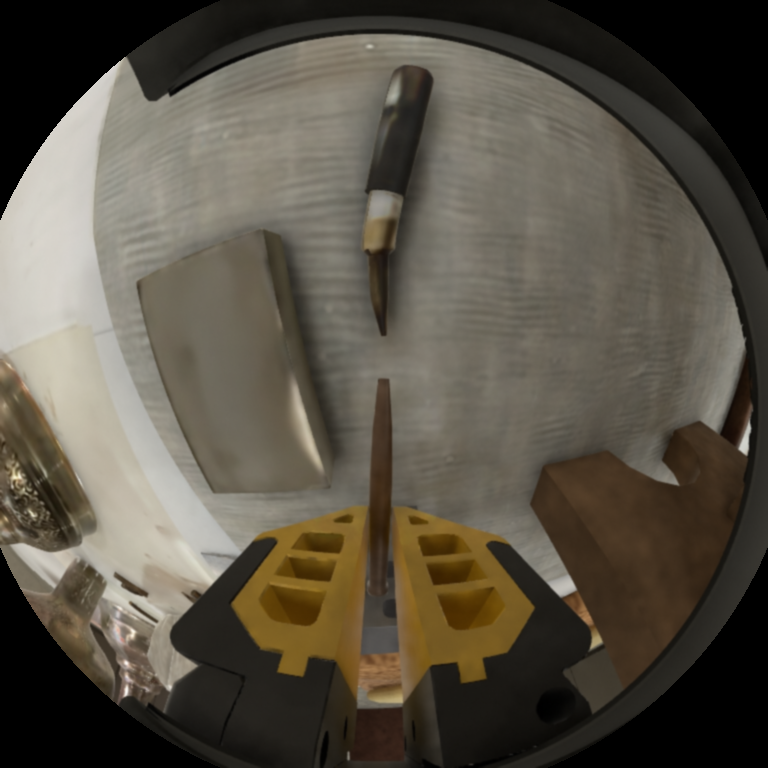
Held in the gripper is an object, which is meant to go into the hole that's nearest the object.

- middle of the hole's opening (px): (393, 608)
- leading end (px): (377, 589)
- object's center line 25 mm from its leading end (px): (378, 550)
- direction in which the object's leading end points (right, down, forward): [-0.03, 0.97, 0.24]
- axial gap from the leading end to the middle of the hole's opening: 20.4 mm
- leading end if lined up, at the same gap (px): (396, 589)
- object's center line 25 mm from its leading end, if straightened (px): (378, 558)
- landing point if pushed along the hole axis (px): (377, 608)
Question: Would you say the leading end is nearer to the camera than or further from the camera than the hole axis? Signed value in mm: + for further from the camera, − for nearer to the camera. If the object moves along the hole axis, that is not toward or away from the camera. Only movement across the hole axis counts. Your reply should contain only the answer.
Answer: -0.5
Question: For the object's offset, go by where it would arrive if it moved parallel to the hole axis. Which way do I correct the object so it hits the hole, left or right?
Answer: right
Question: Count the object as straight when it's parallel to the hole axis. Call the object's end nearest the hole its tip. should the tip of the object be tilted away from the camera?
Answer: yes
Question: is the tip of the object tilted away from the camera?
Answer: no
